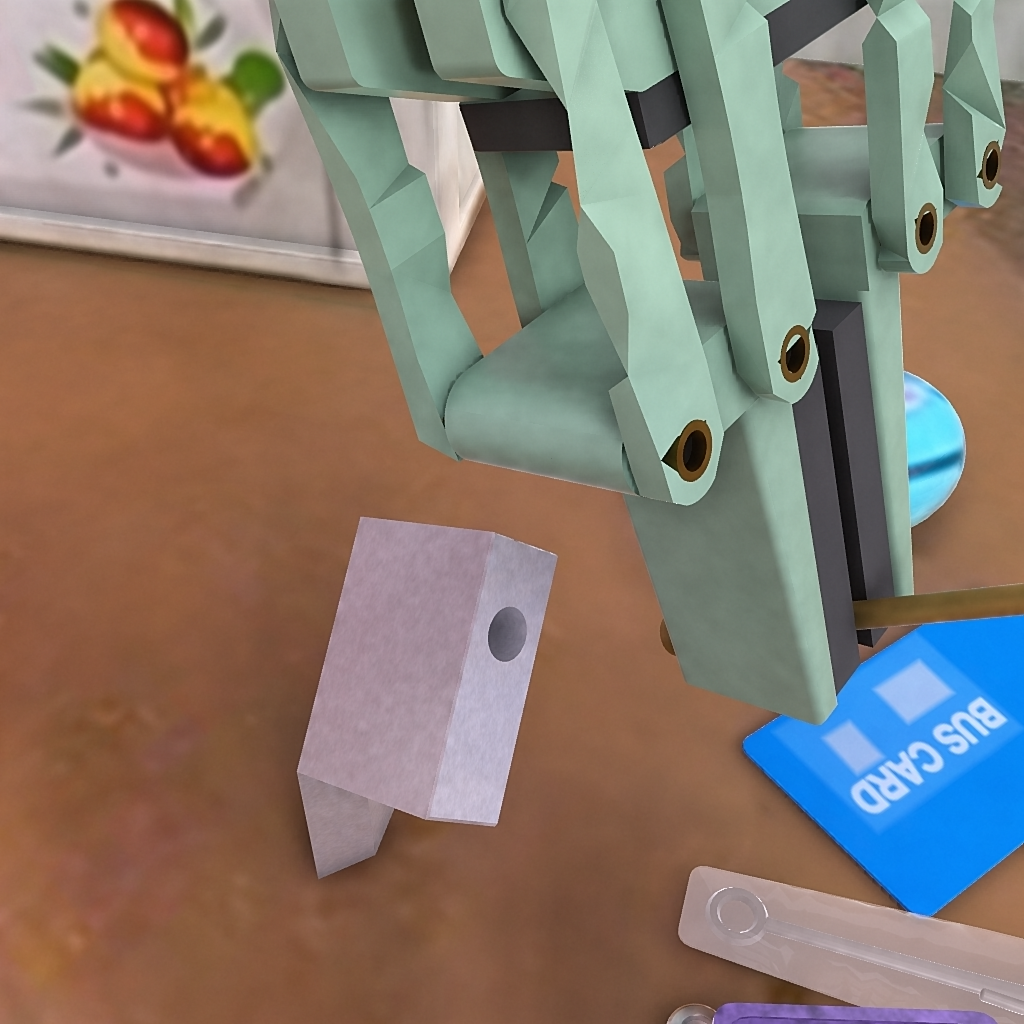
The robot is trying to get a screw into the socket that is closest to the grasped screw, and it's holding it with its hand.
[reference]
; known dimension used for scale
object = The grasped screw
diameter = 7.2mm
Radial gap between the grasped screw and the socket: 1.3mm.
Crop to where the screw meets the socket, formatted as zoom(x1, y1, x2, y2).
zoom(450, 480, 750, 780)
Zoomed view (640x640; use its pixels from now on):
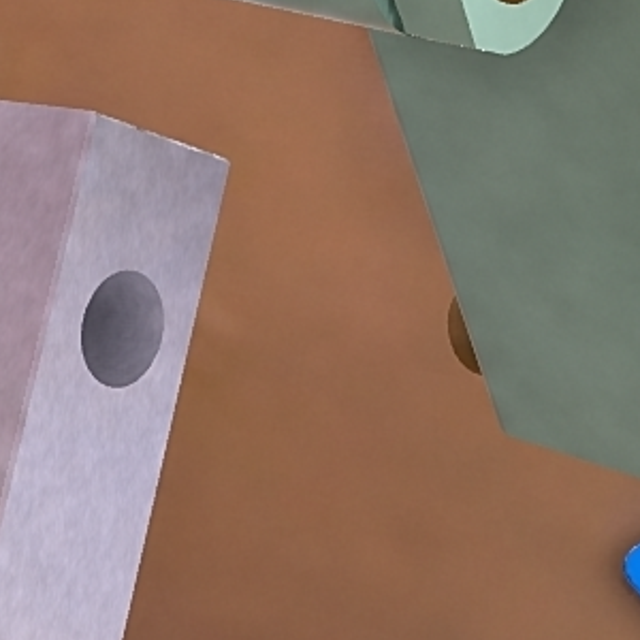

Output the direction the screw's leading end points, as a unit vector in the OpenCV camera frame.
[-0.59, 0.15, 0.79]

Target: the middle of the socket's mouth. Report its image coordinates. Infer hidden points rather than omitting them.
(123, 329)

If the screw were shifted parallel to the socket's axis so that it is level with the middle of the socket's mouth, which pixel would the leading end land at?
(143, 268)

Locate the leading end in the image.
(483, 327)

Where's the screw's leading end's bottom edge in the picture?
(481, 375)

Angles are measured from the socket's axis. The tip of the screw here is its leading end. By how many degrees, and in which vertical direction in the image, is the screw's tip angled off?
11° down

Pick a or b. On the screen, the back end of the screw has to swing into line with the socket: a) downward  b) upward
a

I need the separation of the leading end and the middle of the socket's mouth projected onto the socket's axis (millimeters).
35.1

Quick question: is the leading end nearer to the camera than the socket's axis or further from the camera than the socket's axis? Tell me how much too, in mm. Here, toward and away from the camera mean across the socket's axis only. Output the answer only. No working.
1.1 mm further

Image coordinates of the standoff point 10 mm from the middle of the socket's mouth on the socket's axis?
(211, 346)

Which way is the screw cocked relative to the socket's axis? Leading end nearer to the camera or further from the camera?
Further

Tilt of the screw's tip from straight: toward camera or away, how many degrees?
Away, 12°

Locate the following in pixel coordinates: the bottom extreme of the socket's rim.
(112, 387)

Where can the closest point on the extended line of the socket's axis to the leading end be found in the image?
(462, 396)
